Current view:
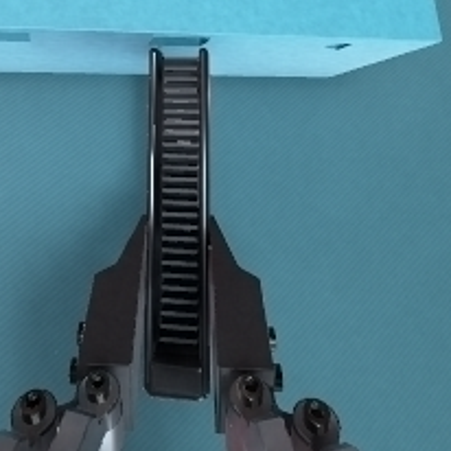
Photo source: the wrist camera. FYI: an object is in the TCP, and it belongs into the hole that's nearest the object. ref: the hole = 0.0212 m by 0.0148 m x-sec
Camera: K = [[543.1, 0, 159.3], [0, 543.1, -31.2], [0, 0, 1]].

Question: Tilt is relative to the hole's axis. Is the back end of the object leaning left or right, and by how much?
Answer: Left, 2°
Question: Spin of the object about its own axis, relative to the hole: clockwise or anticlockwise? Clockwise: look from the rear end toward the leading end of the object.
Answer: anticlockwise
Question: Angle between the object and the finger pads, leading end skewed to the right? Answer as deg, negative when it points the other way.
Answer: 0
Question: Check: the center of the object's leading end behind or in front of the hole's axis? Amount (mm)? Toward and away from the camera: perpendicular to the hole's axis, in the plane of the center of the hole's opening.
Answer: Unclear from this view: somewhere between 8 mm in front and 8 mm behind. A closer look or another angle would help.
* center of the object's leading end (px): (180,49)
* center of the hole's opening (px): (178,41)
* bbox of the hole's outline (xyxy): [146, 36, 211, 46]
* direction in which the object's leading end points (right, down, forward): [0.01, -0.97, 0.25]
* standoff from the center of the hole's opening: 4 mm
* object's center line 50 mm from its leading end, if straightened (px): (184,200)
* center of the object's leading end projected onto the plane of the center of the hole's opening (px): (180,39)
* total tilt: 6 degrees
